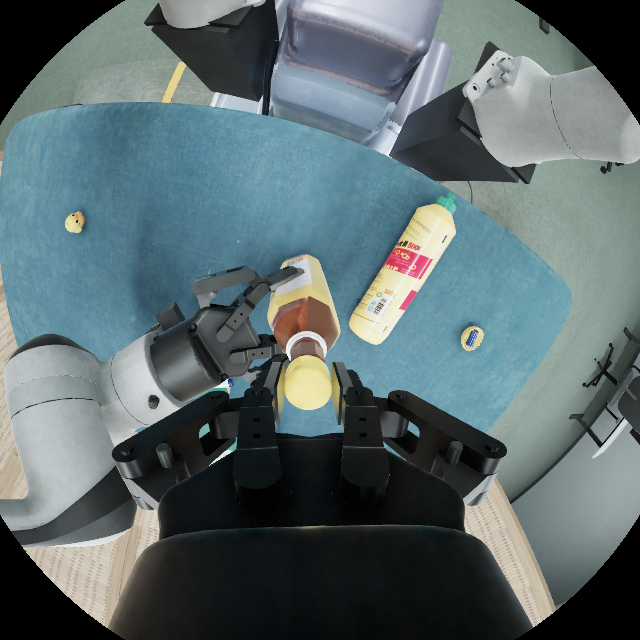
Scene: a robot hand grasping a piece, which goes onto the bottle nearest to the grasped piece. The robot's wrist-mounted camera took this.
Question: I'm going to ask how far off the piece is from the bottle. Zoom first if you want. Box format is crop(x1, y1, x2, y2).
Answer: crop(270, 320, 370, 420)
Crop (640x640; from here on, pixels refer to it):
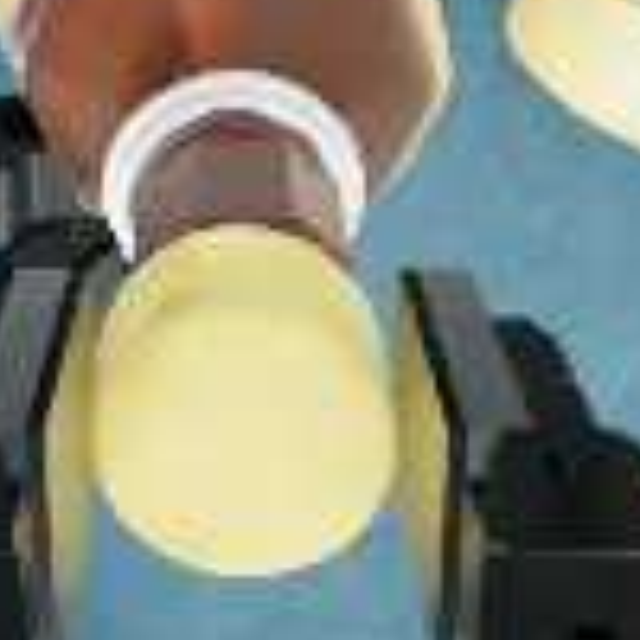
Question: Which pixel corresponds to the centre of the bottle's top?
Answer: (240, 300)
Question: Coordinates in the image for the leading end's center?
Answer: (246, 359)
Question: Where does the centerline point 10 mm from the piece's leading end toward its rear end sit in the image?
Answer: (248, 402)
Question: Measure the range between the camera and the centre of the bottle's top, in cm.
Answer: 17.4 cm
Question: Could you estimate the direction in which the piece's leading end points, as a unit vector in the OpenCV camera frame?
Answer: [-0.06, -0.21, 0.97]
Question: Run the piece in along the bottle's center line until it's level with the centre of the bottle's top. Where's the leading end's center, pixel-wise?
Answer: (243, 319)
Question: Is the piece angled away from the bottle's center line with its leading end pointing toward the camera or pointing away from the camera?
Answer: Away
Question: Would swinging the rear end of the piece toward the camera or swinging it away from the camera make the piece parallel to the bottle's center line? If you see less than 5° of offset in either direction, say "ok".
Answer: Away
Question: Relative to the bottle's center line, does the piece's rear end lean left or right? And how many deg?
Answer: 0°
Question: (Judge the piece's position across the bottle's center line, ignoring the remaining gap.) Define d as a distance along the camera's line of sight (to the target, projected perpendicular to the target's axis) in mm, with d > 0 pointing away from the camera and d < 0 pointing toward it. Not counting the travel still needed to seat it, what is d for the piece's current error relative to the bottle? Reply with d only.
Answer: 2.5
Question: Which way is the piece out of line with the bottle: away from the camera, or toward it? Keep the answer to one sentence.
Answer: It is out of line away from the camera.
